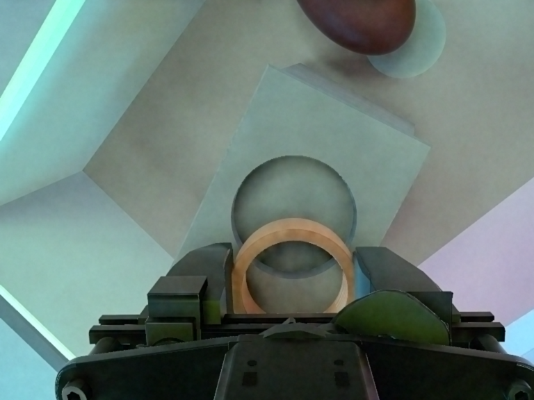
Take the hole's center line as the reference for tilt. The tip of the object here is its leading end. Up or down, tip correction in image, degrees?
Down 3°
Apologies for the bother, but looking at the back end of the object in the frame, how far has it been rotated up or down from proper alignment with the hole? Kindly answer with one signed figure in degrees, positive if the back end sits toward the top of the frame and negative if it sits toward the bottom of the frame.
-3°
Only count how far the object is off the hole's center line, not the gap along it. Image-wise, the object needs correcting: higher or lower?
Higher
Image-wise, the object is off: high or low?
Low
